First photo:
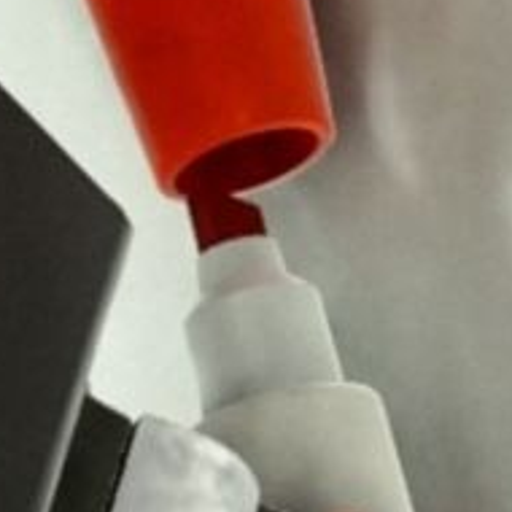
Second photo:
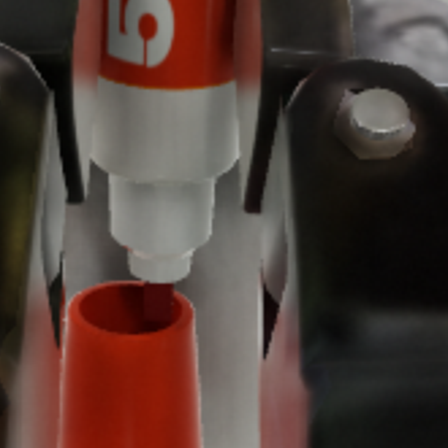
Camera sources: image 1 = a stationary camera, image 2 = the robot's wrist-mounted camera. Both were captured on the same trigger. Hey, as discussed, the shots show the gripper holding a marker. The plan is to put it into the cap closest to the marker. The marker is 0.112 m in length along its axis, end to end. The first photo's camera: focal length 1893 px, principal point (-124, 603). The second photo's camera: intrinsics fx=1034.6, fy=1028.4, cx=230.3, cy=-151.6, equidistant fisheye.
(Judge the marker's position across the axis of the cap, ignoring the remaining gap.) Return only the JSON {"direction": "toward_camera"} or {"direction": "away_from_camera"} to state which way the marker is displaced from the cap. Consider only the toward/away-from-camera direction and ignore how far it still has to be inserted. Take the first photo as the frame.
{"direction": "away_from_camera"}
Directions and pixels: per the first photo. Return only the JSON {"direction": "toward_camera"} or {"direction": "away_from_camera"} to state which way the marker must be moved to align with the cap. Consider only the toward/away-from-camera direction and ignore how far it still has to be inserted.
{"direction": "toward_camera"}
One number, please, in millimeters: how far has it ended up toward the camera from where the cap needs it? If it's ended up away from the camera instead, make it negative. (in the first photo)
-1.7 mm
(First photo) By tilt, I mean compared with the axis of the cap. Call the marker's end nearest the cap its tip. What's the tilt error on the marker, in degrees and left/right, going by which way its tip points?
2° right
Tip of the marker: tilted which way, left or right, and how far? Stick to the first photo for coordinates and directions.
2° to the right
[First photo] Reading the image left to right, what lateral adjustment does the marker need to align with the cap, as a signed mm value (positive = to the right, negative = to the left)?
+3.4 mm
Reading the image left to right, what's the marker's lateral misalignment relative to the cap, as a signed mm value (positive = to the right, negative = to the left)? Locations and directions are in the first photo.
-3.4 mm
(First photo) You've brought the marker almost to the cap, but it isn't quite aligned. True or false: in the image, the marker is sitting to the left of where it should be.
True
